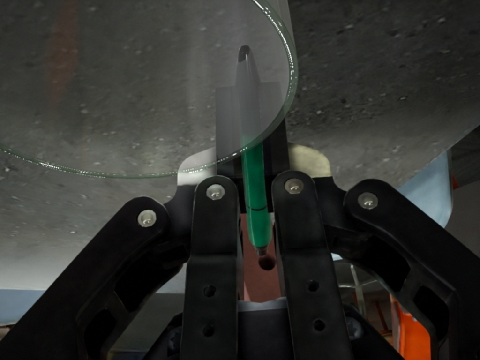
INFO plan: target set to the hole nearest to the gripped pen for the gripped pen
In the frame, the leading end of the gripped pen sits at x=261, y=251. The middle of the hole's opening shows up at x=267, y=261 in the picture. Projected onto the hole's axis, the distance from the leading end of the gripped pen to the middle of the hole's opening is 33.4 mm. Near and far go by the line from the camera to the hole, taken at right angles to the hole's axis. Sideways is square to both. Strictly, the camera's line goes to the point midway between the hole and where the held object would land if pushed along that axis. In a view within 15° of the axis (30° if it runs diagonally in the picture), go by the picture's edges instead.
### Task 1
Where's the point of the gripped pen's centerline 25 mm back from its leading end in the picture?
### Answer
x=259, y=229
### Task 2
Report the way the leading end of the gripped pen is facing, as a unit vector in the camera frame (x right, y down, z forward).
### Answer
[0.07, 0.55, 0.83]
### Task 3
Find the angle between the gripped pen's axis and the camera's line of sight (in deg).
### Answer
25
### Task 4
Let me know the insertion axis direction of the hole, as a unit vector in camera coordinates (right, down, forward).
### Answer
[-0.12, 0.46, 0.88]
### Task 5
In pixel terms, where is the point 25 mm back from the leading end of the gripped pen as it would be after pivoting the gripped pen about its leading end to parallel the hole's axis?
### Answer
x=269, y=234
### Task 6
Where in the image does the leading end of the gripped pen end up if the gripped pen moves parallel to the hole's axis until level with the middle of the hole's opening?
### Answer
x=252, y=270
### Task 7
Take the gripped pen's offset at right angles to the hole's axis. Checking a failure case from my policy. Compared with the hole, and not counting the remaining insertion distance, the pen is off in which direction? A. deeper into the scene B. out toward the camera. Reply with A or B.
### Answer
B
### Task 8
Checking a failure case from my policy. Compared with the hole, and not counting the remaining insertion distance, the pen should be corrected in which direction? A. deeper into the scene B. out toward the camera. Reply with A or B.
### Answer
A
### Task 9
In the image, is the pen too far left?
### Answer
Yes
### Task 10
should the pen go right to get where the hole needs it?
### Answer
yes
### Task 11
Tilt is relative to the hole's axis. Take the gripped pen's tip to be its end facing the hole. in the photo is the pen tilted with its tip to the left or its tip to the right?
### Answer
right
